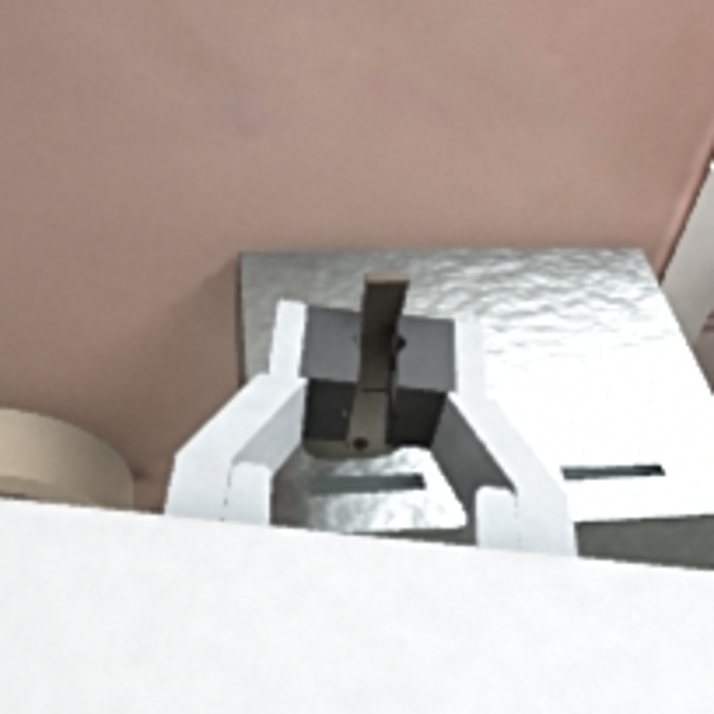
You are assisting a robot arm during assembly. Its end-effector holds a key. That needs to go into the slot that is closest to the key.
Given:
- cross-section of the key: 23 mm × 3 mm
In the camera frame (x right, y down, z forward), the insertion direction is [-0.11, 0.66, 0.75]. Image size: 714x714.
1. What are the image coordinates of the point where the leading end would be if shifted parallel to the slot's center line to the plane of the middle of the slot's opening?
(352, 458)
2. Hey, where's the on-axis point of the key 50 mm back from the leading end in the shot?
(384, 293)
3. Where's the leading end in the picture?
(353, 454)
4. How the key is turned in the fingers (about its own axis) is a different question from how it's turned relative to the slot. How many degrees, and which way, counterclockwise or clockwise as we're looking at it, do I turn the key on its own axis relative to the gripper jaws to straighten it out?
10.6 degrees clockwise
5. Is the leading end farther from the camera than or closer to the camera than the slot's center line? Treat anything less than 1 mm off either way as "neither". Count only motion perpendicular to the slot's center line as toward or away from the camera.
Farther
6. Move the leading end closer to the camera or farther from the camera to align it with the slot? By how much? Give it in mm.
Closer, 5 mm
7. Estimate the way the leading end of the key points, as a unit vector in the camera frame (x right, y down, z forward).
[-0.09, 0.65, 0.75]
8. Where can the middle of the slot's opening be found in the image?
(368, 484)
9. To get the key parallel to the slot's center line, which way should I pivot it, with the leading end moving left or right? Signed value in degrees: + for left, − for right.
+0.6
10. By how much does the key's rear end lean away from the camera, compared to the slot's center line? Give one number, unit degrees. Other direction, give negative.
-0.8
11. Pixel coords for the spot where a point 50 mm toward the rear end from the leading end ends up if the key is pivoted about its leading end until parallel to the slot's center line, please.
(388, 290)
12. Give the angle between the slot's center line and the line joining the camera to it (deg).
31.5 deg
